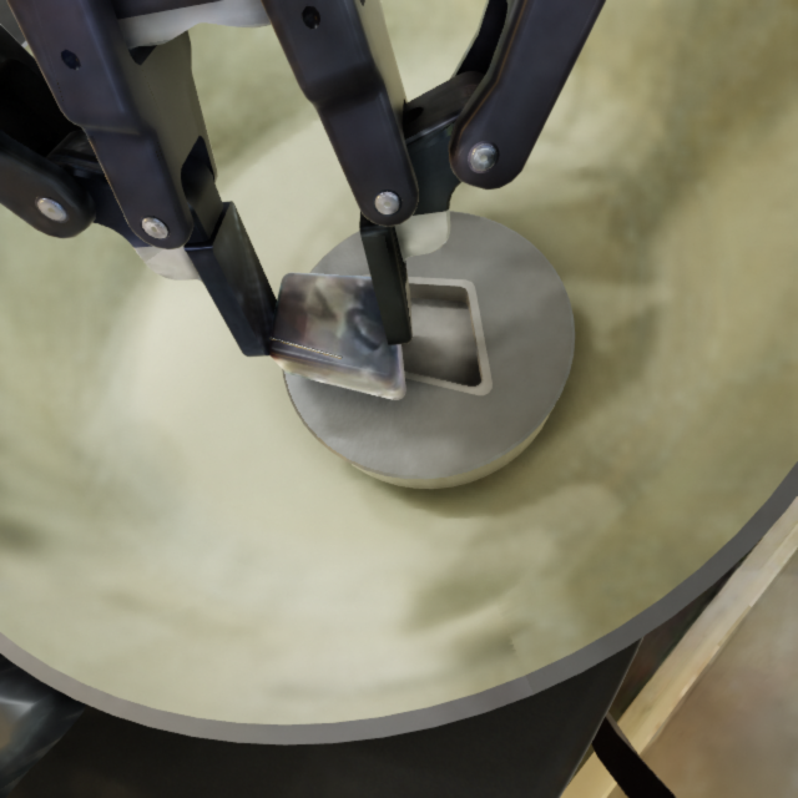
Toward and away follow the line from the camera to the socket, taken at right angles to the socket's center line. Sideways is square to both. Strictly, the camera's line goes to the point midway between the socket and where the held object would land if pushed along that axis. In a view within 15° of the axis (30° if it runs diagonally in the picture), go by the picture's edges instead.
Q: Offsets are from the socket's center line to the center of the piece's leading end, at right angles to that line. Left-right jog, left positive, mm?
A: -23.1 mm
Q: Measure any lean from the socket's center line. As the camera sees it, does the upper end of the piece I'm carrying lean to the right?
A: Yes
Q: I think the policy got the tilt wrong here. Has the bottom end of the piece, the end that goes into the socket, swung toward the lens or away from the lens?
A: toward
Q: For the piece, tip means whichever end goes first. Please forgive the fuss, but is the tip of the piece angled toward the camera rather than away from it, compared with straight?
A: Yes
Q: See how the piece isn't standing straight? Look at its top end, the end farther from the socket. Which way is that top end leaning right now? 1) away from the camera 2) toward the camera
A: 1
